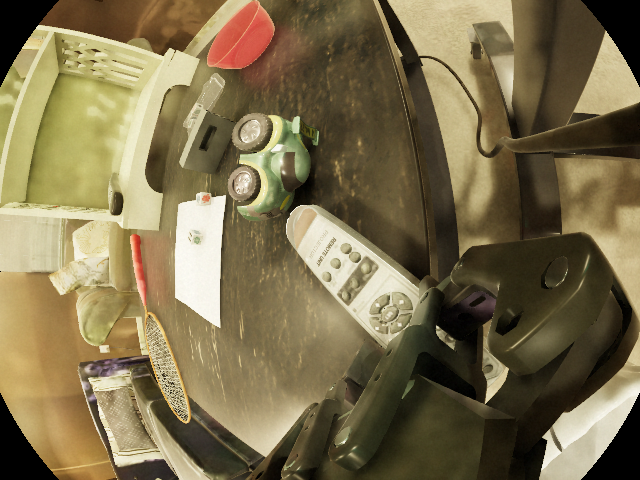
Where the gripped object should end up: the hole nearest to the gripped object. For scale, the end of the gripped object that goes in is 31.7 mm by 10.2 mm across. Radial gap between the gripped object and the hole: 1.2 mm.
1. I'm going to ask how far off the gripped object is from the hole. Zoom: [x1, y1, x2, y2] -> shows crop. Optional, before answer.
[160, 10, 440, 290]
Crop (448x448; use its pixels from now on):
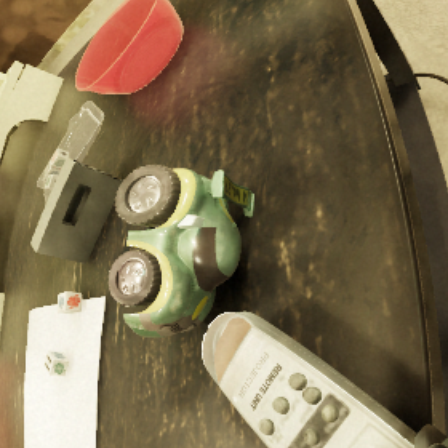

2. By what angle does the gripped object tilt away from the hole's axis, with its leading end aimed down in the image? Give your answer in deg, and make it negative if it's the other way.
-6.9

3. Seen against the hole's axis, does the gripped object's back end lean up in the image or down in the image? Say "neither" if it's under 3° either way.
down

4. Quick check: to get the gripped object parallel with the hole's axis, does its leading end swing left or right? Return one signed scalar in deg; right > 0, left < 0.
4.5

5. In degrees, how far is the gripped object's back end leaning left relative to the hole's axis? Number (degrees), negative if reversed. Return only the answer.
-4.5

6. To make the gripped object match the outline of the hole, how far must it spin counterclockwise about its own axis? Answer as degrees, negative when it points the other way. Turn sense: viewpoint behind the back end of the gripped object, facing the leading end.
-9.5

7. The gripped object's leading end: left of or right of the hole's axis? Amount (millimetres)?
1 mm right

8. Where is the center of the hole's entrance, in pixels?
(76, 205)

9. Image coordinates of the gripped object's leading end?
(213, 329)

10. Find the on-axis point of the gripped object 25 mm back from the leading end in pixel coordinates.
(252, 364)

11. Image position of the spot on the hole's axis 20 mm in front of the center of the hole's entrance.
(84, 212)

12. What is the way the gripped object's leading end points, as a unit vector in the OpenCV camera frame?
[-0.70, -0.61, 0.37]

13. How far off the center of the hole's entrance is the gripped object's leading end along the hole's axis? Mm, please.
Hard to tell at this size: about 154 to 188 mm. A closer look would settle it.

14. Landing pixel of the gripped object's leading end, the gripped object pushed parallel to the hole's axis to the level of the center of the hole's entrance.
(79, 208)
